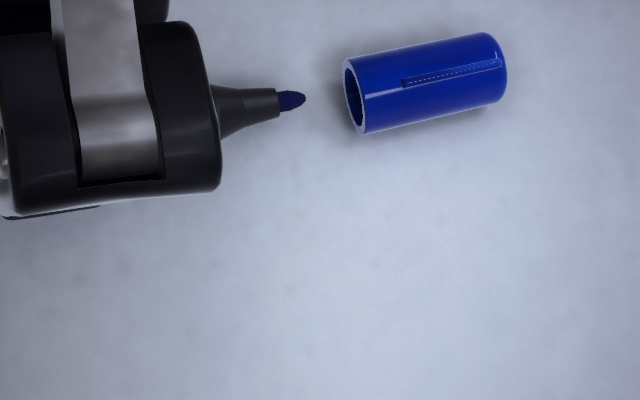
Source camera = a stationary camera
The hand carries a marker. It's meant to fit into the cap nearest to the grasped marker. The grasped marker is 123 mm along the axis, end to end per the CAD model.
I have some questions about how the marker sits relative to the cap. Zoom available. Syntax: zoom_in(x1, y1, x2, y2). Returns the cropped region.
zoom_in(190, 0, 400, 210)
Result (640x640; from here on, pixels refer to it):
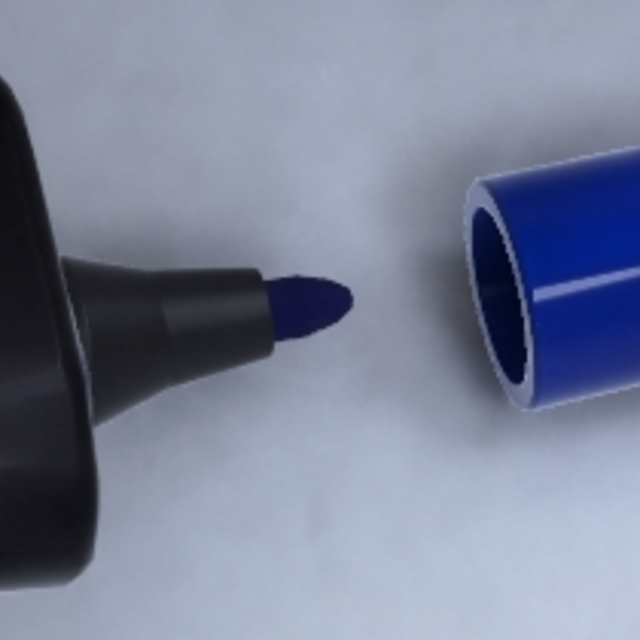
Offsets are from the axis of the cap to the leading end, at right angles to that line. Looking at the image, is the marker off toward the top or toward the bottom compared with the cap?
It's off toward the top of the image.
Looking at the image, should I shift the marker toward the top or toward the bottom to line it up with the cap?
Shift it toward the bottom of the image.
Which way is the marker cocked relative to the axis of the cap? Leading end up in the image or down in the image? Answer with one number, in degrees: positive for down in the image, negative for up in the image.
+3
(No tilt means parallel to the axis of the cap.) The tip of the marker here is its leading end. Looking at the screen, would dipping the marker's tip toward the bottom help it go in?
No
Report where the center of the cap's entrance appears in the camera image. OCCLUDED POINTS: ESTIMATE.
[499, 296]
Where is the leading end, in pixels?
[353, 297]
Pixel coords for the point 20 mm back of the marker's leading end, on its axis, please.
[88, 341]
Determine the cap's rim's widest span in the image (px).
182 px
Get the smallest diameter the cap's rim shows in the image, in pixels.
40 px
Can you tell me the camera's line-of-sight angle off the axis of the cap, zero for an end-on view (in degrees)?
77 degrees
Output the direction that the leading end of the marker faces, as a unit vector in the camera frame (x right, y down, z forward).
[0.95, -0.18, 0.24]
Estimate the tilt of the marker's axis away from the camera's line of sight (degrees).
76 degrees
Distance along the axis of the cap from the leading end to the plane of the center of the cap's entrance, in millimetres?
11.0 mm
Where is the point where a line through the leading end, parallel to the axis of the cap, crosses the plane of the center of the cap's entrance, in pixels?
[495, 266]
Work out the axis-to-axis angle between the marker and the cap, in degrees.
5 degrees
